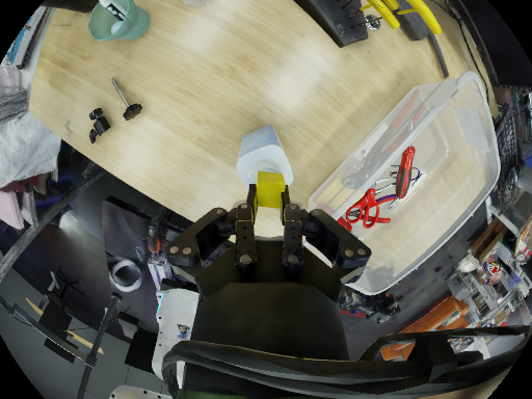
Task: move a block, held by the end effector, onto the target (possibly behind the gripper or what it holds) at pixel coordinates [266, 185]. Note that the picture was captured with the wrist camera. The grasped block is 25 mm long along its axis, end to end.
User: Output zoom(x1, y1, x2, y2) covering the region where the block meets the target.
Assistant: zoom(220, 120, 330, 230)
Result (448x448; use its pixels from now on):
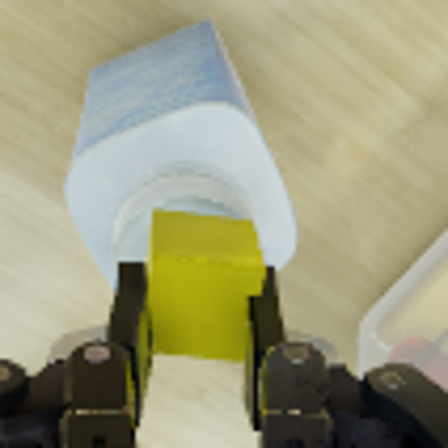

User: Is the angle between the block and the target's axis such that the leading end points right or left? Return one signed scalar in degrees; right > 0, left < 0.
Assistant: 0

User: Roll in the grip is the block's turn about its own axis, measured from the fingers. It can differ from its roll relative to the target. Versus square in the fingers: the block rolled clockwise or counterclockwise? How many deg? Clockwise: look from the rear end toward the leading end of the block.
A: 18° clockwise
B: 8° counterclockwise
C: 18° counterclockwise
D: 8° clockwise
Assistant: D

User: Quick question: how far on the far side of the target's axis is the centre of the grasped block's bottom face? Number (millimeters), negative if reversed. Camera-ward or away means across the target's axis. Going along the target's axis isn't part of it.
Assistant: -3.7

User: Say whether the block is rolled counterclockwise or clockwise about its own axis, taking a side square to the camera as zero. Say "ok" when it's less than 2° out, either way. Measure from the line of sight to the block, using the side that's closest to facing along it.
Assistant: clockwise
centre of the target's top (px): (188, 267)
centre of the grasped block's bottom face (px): (195, 259)
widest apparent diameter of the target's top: 154 px
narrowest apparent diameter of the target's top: 135 px
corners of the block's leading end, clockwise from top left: (152, 207), (254, 219), (236, 308), (139, 297)
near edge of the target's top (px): (182, 196)
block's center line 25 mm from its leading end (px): (200, 310)
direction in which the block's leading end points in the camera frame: [-0.03, -0.52, 0.85]
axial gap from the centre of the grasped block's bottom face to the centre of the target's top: 3.0 mm
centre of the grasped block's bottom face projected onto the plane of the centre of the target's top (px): (195, 253)
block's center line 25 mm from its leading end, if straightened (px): (200, 311)
